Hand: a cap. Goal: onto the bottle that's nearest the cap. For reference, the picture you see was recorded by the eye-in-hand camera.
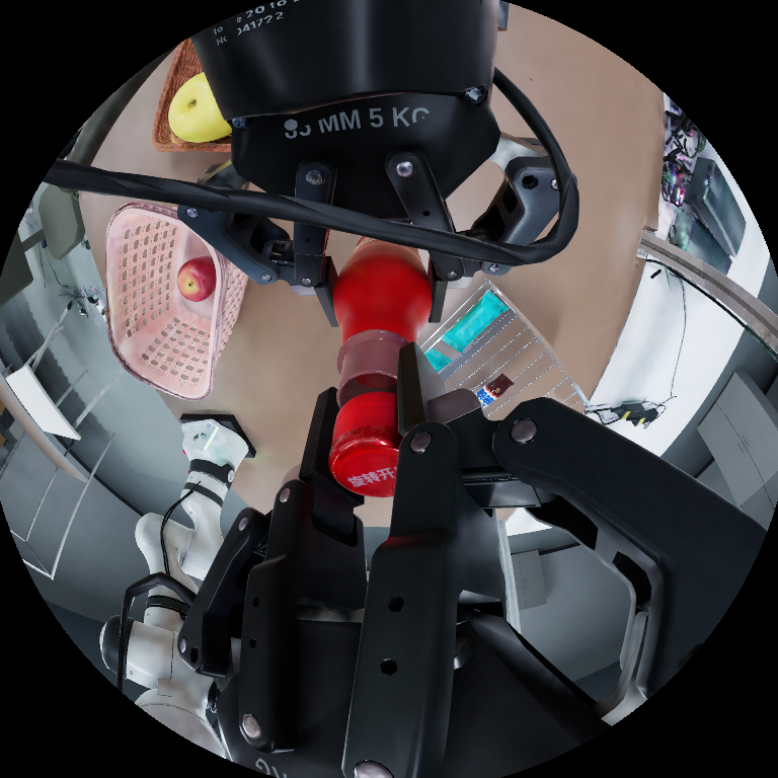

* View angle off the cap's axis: 45°

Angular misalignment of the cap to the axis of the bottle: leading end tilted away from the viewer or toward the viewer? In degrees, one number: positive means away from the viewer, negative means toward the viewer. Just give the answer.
5

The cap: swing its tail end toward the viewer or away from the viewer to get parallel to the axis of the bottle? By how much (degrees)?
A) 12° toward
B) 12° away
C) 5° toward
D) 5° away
D
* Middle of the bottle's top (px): [374, 401]
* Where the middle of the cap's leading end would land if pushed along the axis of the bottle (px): [381, 418]
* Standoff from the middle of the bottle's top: 3 mm

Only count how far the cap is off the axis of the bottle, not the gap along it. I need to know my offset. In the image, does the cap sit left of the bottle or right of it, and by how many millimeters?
Right of it, 2 mm

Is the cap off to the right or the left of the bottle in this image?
The right

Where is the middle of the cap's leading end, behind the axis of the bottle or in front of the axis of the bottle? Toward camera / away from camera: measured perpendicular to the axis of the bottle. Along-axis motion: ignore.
Behind

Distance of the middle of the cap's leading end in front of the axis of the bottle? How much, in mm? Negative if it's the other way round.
-8
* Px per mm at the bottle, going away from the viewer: 2.3
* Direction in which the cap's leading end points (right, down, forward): [0.01, -0.61, 0.79]
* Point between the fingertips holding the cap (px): [379, 389]

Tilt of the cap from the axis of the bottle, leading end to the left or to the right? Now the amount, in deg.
0°
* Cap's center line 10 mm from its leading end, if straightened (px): [379, 451]
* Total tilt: 5°
